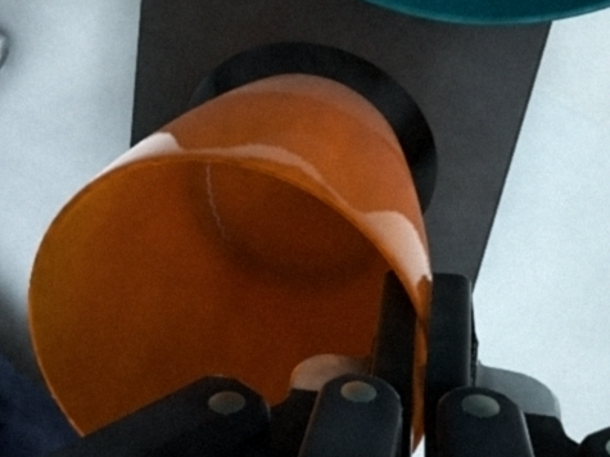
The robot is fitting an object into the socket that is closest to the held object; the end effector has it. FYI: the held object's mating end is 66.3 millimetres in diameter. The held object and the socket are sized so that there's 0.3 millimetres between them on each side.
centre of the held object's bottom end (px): (304, 166)
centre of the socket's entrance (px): (305, 157)
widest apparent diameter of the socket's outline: 260 px
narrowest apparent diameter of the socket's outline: 213 px
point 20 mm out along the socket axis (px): (290, 202)
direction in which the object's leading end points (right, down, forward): [0.29, -0.28, 0.91]
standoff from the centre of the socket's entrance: 4 mm
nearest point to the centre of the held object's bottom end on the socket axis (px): (302, 166)
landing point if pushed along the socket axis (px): (307, 158)
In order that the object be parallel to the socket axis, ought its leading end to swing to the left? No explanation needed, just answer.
yes
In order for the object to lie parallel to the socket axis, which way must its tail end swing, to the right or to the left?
right
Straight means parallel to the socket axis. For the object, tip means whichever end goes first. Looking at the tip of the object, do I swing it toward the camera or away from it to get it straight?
Toward
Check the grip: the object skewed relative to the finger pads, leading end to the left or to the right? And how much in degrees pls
right, 3 degrees
